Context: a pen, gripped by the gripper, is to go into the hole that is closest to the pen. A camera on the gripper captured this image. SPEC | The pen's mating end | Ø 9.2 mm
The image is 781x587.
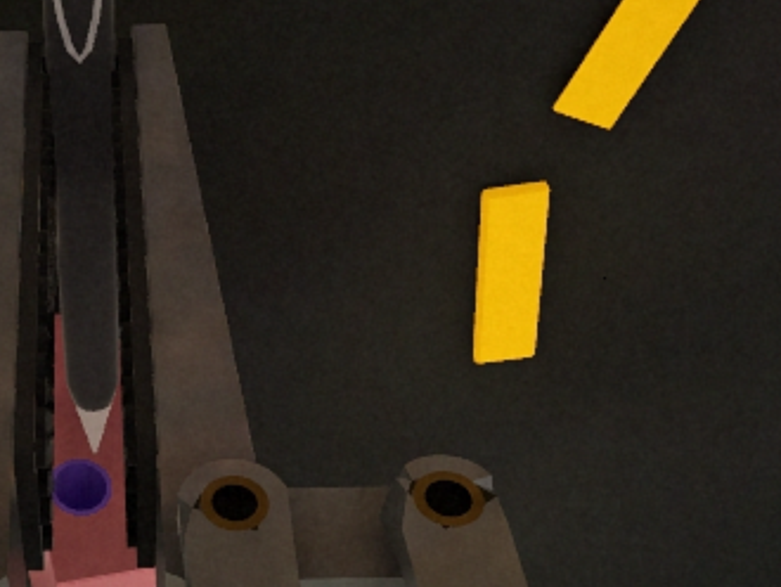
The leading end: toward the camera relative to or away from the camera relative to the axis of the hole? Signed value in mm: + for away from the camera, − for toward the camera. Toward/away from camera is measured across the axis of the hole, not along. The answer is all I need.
-1.7
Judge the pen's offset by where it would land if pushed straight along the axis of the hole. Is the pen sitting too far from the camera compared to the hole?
No
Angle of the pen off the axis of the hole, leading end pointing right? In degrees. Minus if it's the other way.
7.7
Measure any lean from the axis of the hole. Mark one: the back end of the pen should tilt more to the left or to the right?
right
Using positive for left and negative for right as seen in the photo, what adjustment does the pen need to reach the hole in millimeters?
+1.6 mm
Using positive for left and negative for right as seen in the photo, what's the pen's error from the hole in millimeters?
-1.6 mm
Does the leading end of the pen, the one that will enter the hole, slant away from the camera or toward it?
toward
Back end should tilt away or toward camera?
toward
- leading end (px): (95, 451)
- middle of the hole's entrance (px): (80, 486)
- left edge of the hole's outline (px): (53, 482)
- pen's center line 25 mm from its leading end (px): (91, 356)
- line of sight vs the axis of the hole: 28.3 degrees
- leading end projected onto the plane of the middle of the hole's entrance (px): (87, 495)
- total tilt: 11.7 degrees
